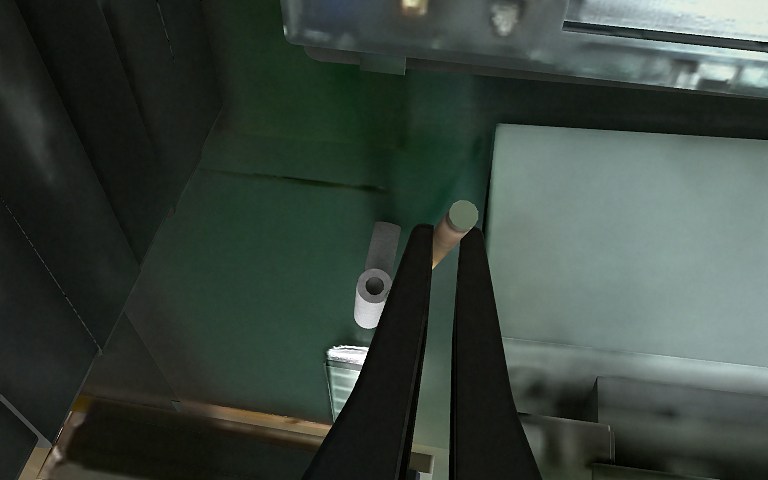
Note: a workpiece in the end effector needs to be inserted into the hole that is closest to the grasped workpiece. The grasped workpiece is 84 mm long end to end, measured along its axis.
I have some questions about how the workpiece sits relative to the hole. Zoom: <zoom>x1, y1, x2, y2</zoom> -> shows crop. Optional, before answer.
<zoom>330, 240, 430, 340</zoom>
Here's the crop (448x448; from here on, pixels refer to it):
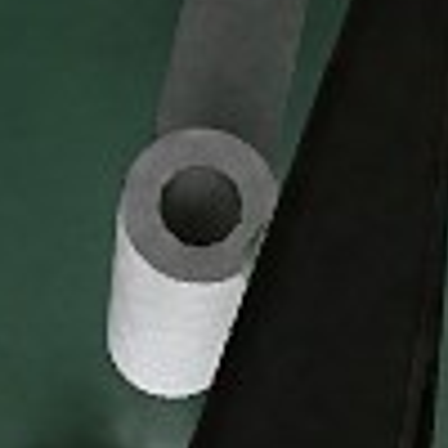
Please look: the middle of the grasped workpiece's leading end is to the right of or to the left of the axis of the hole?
right
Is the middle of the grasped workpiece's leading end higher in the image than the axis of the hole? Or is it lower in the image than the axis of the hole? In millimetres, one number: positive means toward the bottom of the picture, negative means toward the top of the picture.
6.5
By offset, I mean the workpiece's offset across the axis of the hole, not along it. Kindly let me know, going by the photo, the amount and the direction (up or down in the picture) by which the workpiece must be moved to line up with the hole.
Up, 6.5 mm
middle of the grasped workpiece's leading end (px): [277, 267]
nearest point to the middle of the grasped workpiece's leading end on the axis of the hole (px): [209, 164]
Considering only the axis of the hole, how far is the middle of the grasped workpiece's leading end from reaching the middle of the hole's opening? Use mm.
Unclear when looking along the axis: roughly 2 to 23 mm. A side view would help.
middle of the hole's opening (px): [200, 205]
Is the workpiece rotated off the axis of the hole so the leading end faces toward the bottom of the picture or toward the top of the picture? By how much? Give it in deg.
Can't tell exactly from this view: somewhere between 16 deg up and 52 deg down. I'd look again from closer, or from another side.
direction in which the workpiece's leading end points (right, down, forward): [-0.12, 0.25, 0.96]
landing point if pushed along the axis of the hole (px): [264, 302]
